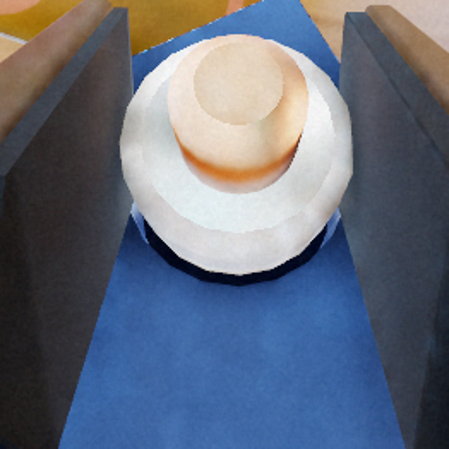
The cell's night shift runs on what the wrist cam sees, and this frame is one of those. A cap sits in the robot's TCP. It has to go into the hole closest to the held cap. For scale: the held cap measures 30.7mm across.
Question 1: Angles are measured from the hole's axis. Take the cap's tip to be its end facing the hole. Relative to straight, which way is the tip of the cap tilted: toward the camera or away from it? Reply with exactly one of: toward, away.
away
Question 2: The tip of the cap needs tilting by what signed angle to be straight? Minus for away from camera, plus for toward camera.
+2.5°
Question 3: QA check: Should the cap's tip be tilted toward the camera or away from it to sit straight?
The tip should be tilted 2.5° toward the camera.
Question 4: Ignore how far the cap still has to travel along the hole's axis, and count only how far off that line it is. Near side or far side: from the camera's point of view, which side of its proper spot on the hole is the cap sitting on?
Near side
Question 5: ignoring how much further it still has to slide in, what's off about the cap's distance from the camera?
it's too close
